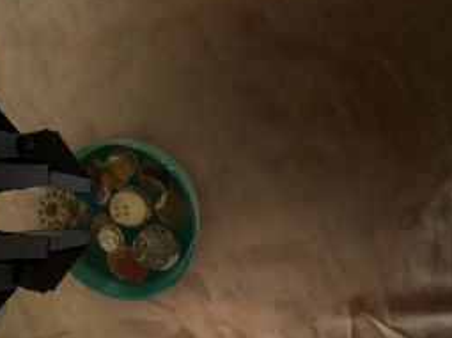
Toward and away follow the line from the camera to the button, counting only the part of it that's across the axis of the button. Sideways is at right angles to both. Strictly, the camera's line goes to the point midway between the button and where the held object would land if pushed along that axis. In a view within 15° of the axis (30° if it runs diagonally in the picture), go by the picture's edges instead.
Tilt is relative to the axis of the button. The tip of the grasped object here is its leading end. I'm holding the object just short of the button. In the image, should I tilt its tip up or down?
Up

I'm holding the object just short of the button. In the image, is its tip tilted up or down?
Down

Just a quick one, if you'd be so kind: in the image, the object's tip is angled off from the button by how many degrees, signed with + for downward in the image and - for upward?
+14°

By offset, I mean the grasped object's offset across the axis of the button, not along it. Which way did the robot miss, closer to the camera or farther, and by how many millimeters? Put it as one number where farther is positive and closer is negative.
-2 mm

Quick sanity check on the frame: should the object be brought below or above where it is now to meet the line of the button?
Below

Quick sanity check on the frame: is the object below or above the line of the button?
Above

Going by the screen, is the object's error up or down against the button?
The error is up on the screen.
